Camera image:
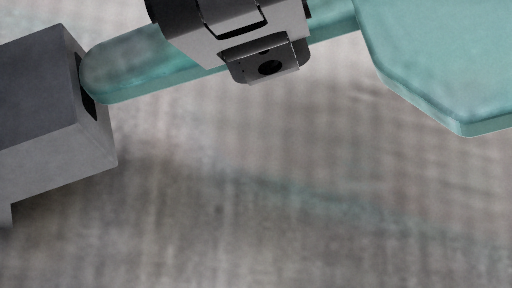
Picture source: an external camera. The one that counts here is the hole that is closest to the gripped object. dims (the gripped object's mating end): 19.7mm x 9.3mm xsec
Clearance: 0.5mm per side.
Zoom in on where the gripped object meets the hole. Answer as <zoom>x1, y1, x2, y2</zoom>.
<zoom>30, 40, 160, 170</zoom>
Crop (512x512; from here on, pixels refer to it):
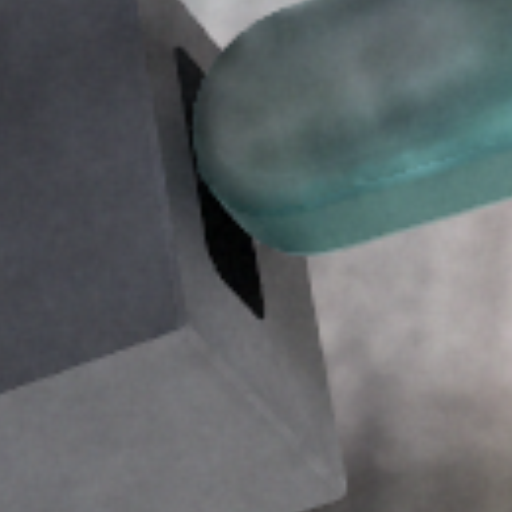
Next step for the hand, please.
Move the gripped object 1.2 mm down in the image and 1.2 mm away from the camera. Then guide it straight in.
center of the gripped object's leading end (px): (211, 167)
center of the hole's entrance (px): (219, 182)
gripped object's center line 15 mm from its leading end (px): (399, 101)
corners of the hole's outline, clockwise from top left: (171, 34), (229, 103), (268, 330), (209, 266)
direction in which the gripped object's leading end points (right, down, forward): [-0.94, 0.31, 0.14]
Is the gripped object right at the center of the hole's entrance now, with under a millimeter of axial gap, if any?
yes
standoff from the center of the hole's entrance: 0.1 mm
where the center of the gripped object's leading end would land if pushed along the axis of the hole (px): (209, 168)
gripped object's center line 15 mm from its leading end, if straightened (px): (399, 98)
